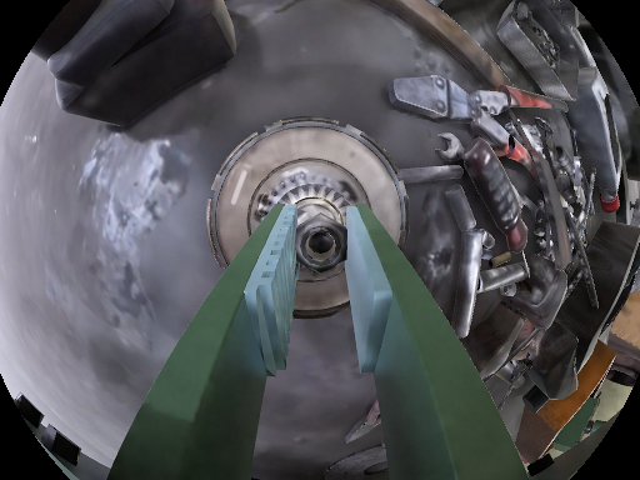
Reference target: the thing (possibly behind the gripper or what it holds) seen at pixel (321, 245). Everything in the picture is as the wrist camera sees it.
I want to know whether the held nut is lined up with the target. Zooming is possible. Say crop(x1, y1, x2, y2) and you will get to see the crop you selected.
crop(260, 170, 390, 300)
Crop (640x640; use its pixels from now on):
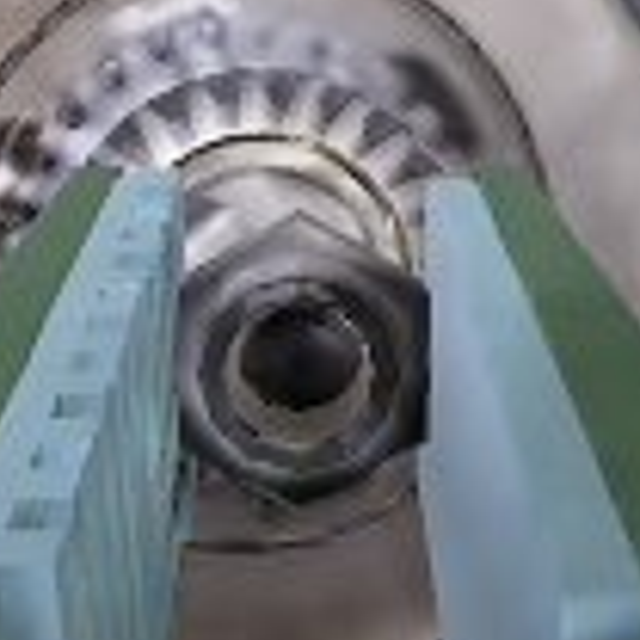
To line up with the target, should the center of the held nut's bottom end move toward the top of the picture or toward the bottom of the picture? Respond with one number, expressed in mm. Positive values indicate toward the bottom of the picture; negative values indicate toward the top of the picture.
2.0
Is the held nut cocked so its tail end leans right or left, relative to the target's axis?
left
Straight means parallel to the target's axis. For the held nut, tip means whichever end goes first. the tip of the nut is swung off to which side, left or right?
right
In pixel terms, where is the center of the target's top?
(303, 370)
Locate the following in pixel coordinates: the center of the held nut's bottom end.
(299, 347)
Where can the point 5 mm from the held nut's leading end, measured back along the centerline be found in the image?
(298, 363)
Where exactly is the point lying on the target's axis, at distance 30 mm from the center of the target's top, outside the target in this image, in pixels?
(374, 517)
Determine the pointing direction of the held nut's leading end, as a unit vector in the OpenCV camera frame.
[0.01, -0.21, 0.98]
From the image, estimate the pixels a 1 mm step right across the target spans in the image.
14.0
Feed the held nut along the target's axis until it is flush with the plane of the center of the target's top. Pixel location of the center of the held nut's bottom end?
(297, 342)
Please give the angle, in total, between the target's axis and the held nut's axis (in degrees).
7°
